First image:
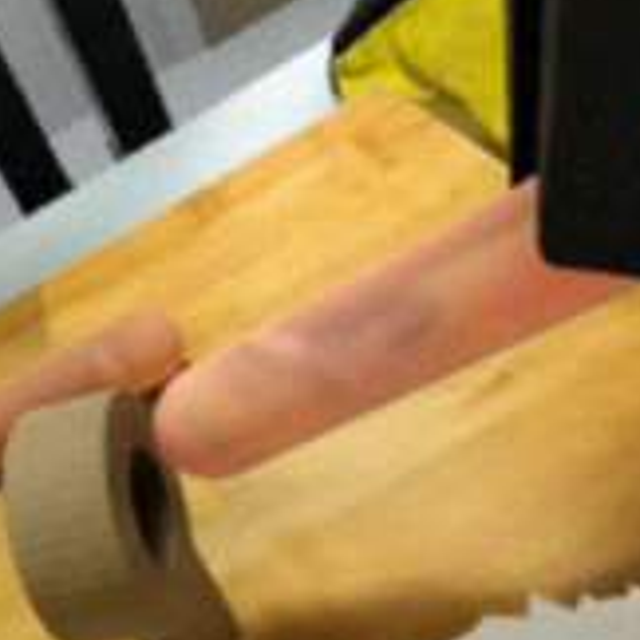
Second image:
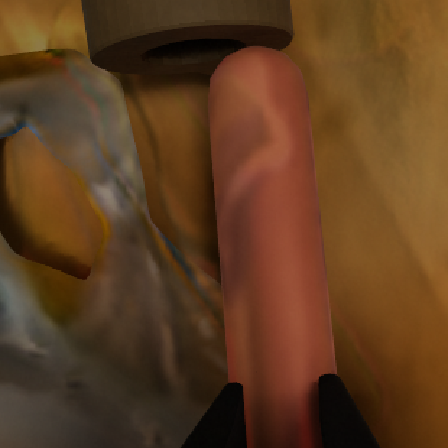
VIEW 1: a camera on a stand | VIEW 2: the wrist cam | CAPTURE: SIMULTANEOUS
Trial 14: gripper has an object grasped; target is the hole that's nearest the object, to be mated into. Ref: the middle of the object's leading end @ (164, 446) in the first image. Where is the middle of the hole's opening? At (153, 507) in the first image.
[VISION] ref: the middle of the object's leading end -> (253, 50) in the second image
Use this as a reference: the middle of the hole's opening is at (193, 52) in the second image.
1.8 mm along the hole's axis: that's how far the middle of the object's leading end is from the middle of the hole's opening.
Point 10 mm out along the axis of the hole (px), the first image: (215, 494)
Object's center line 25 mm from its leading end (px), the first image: (297, 378)
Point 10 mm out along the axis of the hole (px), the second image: (200, 104)
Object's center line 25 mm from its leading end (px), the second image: (264, 177)
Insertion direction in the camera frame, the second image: [-0.12, -0.99, -0.10]
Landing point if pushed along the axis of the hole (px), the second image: (251, 41)
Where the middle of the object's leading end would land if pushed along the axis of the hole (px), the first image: (153, 449)
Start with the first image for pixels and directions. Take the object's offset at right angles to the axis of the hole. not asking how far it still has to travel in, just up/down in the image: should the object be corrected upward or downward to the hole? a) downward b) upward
a
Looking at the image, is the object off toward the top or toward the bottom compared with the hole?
It's off toward the top of the image.
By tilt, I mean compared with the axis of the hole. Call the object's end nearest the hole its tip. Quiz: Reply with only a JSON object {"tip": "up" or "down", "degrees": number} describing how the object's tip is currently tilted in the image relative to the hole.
{"tip": "down", "degrees": 12}
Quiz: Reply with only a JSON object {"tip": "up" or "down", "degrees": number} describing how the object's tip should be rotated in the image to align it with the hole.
{"tip": "up", "degrees": 12}
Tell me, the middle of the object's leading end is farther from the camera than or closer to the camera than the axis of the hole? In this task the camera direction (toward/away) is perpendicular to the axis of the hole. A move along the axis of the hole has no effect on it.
Farther
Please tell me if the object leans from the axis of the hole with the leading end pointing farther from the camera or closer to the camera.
Farther
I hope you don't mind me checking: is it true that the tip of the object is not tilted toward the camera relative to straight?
Yes
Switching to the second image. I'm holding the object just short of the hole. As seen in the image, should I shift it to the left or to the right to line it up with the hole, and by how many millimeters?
To the left, 11 mm
